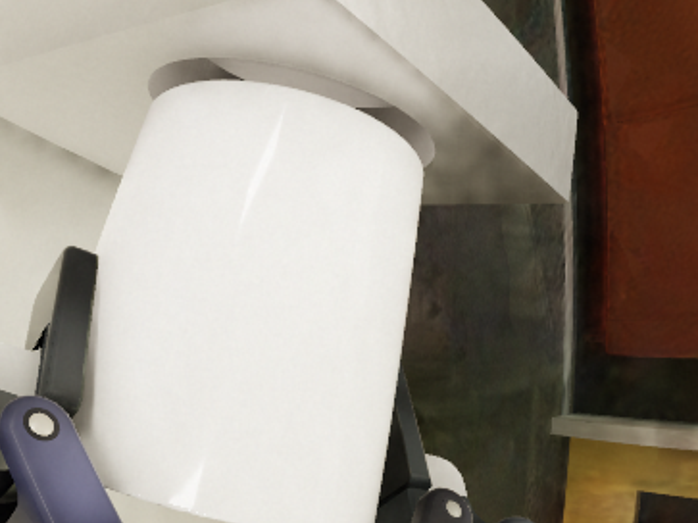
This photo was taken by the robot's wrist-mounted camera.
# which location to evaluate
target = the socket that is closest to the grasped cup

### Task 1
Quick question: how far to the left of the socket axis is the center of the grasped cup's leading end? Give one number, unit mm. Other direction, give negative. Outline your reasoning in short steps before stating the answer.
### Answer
Leading end at (284, 150), socket at (289, 127)
Gap along the axis ≈ 6.9 mm
Pushed straight in, it lands at (291, 123)
Its miss has a component of 1.2 px to the right
Scale that way ≈ 4.2 px/mm
Offset = 1.2 / 4.2 = 0.3 mm
Final answer: -0.3
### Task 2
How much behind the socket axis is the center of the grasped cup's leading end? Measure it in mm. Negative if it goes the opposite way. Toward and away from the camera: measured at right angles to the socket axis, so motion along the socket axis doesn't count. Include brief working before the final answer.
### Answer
Leading end at (284, 150), socket at (289, 127)
Gap along the axis ≈ 6.9 mm
Pushed straight in, it lands at (291, 123)
Its miss has a component of 4.2 px toward the viewer
Scale that way ≈ 1.38 px/mm
Offset = 4.2 / 1.38 = 3.0 mm
Final answer: -3.0
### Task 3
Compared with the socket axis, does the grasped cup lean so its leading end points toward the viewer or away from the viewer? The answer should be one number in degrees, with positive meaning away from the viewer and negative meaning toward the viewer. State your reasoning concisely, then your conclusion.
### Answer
If it were straight, the grasped cup would be seen about 73° from end-on
It's seen about 67° from end-on
Its tail end leans 73 - 67 = 6° toward the viewer, so its leading end points away from the viewer
Final answer: 6
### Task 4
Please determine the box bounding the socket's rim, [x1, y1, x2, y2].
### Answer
[148, 57, 435, 178]
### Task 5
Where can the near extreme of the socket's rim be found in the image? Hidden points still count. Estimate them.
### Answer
(303, 69)
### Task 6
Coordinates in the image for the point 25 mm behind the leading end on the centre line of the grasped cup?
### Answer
(259, 252)
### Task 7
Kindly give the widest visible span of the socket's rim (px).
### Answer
295
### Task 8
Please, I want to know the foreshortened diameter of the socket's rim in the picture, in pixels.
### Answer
99
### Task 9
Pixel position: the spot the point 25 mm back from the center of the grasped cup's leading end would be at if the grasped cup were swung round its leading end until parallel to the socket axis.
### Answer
(257, 254)
